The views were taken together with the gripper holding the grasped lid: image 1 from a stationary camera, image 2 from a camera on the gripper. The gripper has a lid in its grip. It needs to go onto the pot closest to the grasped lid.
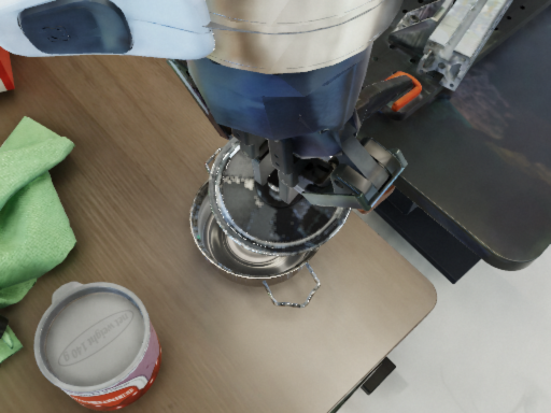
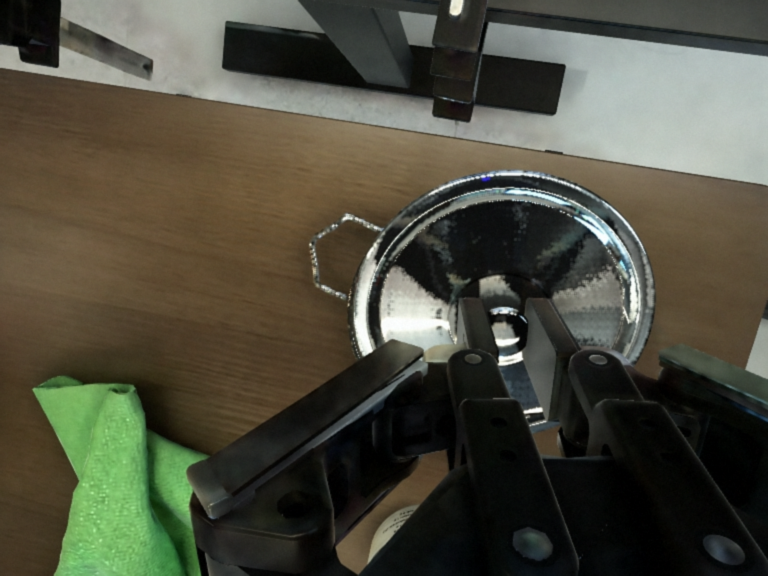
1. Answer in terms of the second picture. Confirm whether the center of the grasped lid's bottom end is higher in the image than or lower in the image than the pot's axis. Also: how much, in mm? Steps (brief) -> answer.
Leading end at x=498, y=316, pot at x=465, y=320
Gap along the axis ≈ 36.3 mm
Pushed straight on, it lands at x=490, y=295
Its miss has a component of 26.3 px up in the image
Scale that way ≈ 2.38 px/mm
Offset = 26.3 / 2.38 = 11.1 mm
Answer: 11.1 mm higher

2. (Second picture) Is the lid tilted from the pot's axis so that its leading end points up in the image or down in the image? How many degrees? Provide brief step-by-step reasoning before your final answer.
Leading end at x=498, y=316
10 mm back along its center line: x=502, y=330
If it were straight, that would be at x=501, y=323
The difference has a component of 7.0 px down in the image
At about 3.02 px/mm, that's 7.0 / 3.02 = 2.3 mm
Its tail end leans asin(2.3 / 10) = 13° that way, so its leading end points up in the image
Answer: 13 deg up

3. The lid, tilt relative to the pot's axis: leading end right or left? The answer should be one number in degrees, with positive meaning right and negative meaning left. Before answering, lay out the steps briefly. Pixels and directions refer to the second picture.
Leading end at x=498, y=316
10 mm back along its center line: x=502, y=330
If it were straight, that would be at x=501, y=323
The difference has a component of 1.1 px right
At about 3.18 px/mm, that's 1.1 / 3.18 = 0.3 mm
Its tail end leans asin(0.3 / 10) = 2° that way, so its leading end points left
Answer: -2
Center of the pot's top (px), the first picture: x=258, y=215
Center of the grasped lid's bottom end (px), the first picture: x=281, y=185
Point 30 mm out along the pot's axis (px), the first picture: x=259, y=193
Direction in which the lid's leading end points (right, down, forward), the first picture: [0.07, 0.34, 0.94]
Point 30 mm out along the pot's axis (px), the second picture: x=468, y=341
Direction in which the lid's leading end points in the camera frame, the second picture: [0.08, -0.41, 0.91]
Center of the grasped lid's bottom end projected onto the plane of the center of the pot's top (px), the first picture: x=278, y=213
